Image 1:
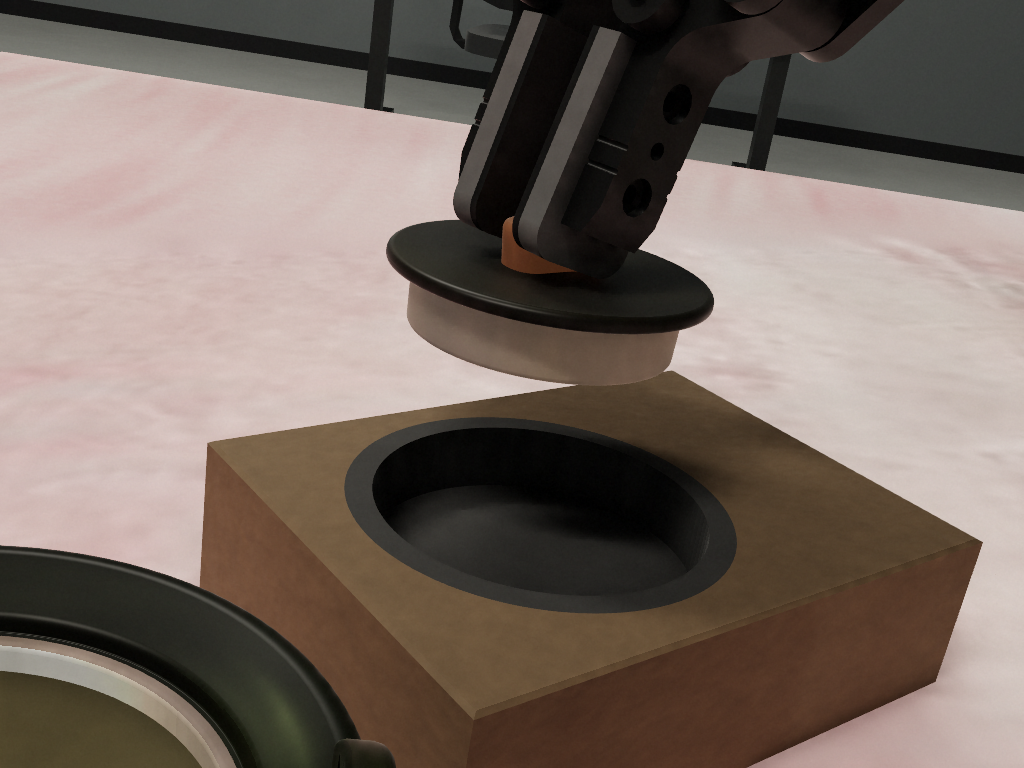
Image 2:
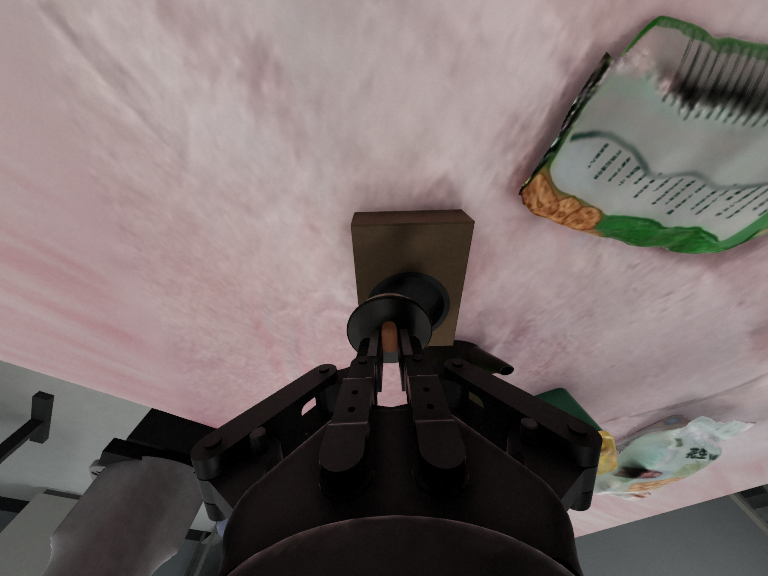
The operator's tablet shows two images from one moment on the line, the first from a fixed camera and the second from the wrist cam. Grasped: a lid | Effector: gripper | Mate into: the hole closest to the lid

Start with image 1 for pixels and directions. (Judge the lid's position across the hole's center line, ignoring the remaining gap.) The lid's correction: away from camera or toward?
Toward the camera.

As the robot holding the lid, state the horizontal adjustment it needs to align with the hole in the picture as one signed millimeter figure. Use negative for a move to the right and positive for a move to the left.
-5.5 mm

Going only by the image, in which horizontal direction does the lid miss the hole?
Leftward

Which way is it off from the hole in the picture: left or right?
Left

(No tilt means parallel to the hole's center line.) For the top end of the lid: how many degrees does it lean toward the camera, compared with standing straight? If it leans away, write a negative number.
-2°

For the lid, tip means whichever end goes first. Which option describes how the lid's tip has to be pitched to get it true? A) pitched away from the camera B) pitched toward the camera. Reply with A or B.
A
